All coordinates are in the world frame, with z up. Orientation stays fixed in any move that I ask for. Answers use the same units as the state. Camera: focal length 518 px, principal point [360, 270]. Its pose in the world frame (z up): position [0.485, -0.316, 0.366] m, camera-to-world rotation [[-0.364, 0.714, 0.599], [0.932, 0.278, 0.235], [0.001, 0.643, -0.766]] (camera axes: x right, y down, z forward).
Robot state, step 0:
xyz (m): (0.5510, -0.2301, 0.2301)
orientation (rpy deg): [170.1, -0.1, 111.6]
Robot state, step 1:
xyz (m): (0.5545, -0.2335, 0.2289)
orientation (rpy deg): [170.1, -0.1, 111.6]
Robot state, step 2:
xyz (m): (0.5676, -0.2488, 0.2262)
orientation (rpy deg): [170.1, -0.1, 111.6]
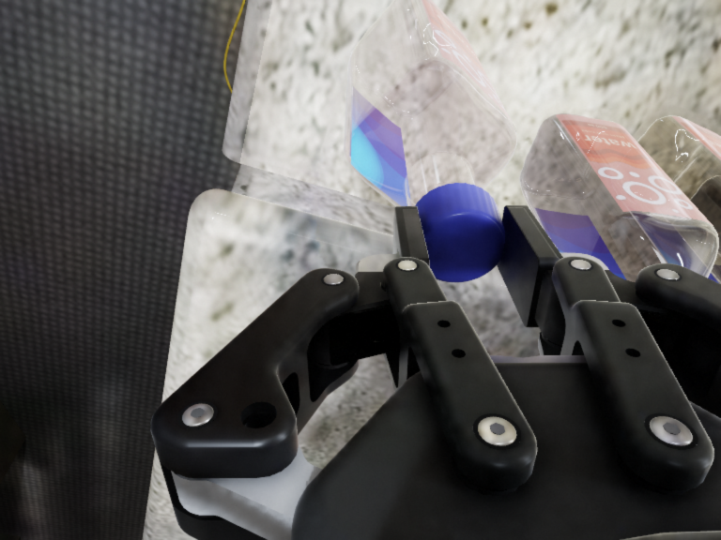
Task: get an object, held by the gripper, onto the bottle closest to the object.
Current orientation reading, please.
[170.1, -0.1, 111.6]
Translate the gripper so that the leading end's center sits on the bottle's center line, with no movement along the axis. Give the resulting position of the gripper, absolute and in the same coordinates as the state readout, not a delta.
(0.5674, -0.2520, 0.2262)
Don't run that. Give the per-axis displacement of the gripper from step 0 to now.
(0.0166, -0.0187, -0.0039)
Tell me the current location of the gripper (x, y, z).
(0.5676, -0.2488, 0.2262)
